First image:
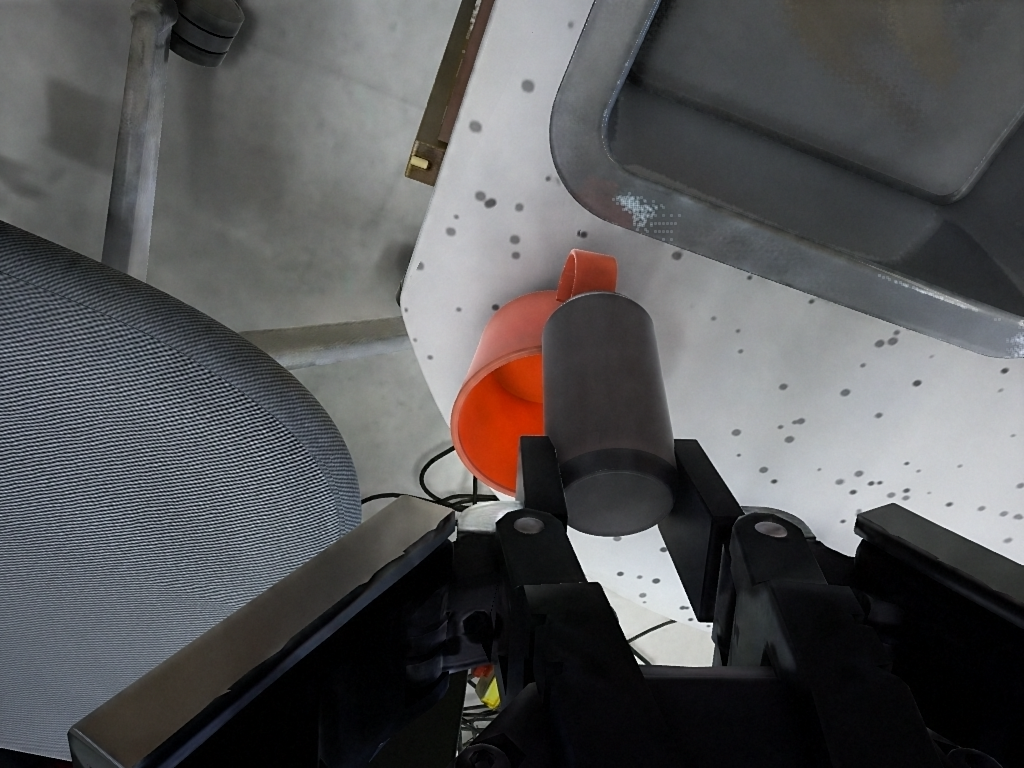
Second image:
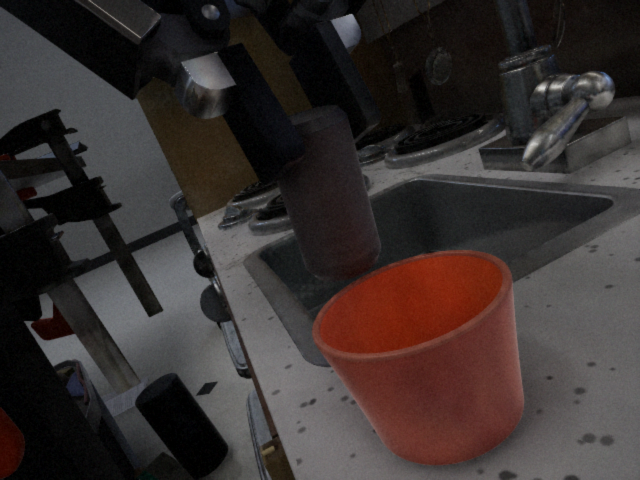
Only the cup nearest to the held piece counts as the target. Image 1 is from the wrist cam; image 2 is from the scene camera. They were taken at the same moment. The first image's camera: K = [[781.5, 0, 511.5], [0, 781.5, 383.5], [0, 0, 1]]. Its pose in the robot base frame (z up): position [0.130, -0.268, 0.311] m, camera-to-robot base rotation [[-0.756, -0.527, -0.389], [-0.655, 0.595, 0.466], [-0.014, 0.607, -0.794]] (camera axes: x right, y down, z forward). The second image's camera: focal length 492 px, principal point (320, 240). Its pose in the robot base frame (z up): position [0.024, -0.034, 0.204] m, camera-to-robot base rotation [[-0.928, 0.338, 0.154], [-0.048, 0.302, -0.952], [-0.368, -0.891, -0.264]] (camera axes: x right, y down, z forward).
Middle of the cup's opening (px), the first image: (553, 431)
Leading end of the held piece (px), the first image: (597, 327)
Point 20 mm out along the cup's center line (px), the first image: (555, 481)
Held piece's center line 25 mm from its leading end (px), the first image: (604, 400)
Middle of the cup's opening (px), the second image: (405, 296)
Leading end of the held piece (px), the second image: (345, 264)
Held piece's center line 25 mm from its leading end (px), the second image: (326, 200)
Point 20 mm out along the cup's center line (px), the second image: (382, 233)
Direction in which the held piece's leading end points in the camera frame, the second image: [0.28, 0.88, 0.38]
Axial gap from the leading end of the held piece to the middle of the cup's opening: 3 mm
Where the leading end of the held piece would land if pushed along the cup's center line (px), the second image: (348, 271)
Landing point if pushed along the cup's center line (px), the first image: (596, 320)
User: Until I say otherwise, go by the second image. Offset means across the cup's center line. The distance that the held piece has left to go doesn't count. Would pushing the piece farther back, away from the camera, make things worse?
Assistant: Yes
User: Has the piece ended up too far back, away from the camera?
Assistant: Yes
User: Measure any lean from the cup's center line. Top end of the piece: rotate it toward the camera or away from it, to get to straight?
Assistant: Away
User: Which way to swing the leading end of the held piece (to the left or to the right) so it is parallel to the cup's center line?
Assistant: Right
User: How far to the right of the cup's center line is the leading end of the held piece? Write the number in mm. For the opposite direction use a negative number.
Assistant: -14
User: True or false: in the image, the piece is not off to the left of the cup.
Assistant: False
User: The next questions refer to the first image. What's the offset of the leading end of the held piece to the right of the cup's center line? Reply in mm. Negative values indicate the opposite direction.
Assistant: 14
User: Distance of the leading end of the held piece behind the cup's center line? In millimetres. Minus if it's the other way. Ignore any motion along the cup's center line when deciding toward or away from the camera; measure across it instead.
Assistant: -36
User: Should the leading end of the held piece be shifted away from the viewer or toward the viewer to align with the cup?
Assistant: Away
